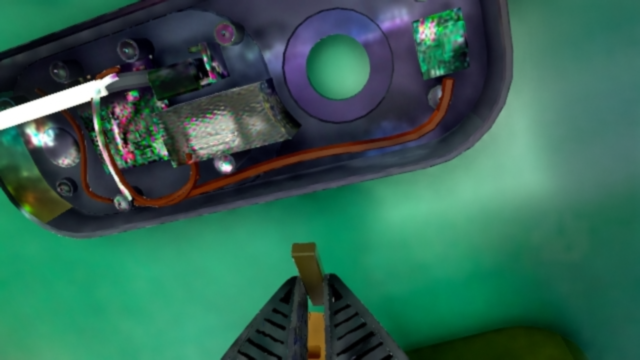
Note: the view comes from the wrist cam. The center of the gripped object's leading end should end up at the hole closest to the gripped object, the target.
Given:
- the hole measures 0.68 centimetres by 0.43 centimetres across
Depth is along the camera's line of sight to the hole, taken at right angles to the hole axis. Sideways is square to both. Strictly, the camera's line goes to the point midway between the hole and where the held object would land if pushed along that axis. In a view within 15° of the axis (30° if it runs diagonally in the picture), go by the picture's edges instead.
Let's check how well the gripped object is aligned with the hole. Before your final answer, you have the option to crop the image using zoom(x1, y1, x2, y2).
zoom(260, 210, 410, 360)
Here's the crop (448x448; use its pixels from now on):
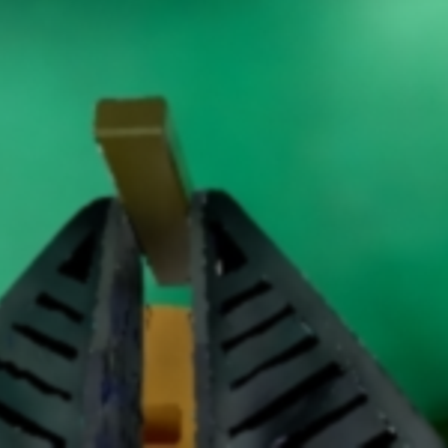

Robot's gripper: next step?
Shift the gripped object 10.1 mm left and 3.2 mm towards the camera. Then guide it straight in.
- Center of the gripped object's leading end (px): [185, 271]
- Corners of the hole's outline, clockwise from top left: [122, 404], [182, 404], [180, 444], [120, 445]
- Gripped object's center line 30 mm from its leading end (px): [128, 113]
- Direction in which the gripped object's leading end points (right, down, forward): [0.16, 0.65, 0.74]
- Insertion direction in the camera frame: [0.17, 0.64, 0.75]
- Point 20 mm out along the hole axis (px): [114, 361]
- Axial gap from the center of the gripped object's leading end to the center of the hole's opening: 23.3 mm
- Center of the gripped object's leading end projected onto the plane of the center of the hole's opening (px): [218, 353]
